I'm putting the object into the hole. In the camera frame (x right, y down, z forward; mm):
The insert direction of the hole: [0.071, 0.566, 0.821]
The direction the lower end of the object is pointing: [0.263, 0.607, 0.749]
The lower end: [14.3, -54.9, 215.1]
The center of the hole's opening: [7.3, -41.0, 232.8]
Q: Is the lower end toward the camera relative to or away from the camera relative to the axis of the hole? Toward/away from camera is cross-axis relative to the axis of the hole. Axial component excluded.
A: Away
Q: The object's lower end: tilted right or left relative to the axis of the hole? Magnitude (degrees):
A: Right, 11 degrees
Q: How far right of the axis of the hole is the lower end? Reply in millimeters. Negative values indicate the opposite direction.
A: 8.5
